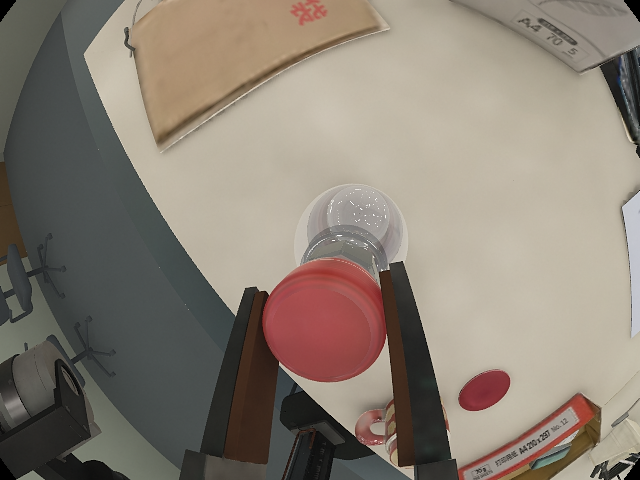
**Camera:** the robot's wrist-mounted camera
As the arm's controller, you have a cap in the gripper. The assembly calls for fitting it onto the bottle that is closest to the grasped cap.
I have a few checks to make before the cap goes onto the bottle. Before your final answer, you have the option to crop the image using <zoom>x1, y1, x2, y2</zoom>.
<zoom>240, 220, 430, 410</zoom>
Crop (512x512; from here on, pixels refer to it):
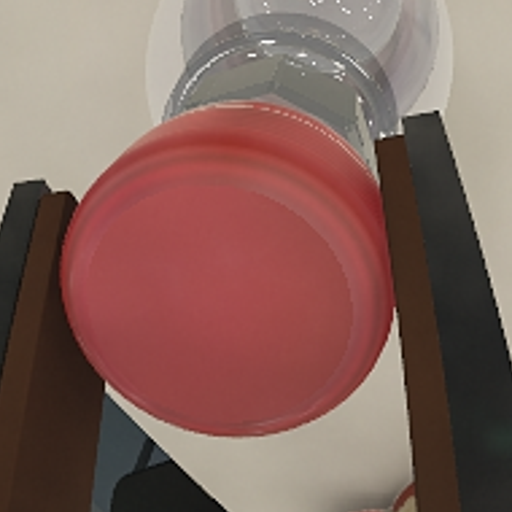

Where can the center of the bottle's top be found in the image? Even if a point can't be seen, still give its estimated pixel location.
(263, 195)

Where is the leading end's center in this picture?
(246, 239)

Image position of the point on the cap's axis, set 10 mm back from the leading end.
(230, 275)

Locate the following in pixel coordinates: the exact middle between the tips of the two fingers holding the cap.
(232, 207)

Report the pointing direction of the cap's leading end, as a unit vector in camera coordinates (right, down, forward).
[0.19, -0.12, 0.97]

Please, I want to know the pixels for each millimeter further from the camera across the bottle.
8.0

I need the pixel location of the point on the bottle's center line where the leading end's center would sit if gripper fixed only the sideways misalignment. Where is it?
(259, 208)

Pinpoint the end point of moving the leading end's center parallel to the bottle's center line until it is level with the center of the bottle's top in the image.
(250, 225)

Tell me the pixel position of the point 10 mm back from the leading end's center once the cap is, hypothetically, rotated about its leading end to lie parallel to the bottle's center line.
(232, 284)

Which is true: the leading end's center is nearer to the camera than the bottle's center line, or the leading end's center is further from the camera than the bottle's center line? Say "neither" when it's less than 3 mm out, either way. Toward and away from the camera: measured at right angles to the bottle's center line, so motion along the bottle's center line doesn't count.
further

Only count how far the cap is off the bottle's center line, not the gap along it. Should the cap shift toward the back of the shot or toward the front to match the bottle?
Toward the front

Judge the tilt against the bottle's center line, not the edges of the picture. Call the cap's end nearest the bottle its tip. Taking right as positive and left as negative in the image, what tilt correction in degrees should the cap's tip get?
-2°

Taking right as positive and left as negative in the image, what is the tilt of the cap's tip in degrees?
2°

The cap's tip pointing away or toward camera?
away

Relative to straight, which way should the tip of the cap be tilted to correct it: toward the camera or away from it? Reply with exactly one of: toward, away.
toward
